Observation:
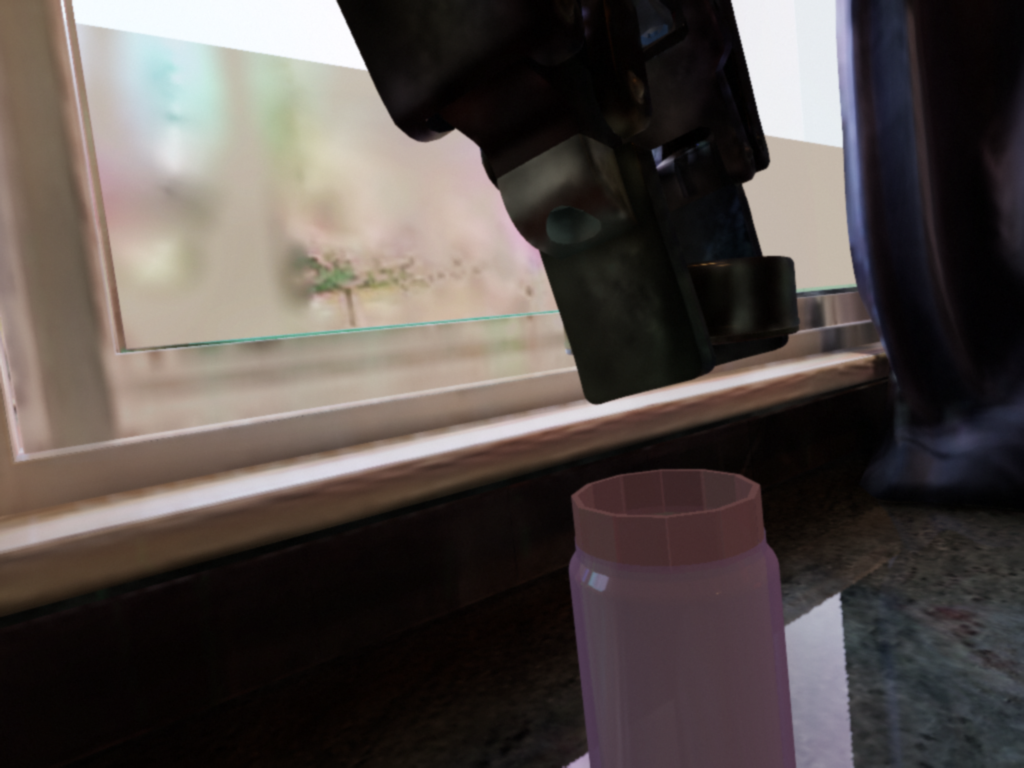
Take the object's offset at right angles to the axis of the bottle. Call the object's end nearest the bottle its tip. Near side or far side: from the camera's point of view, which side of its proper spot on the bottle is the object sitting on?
Near side
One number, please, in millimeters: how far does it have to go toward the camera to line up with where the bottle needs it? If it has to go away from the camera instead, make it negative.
-3.6 mm
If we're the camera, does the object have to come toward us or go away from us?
away from us
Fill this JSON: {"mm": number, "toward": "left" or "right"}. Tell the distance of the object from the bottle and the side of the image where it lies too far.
{"mm": 5.8, "toward": "right"}
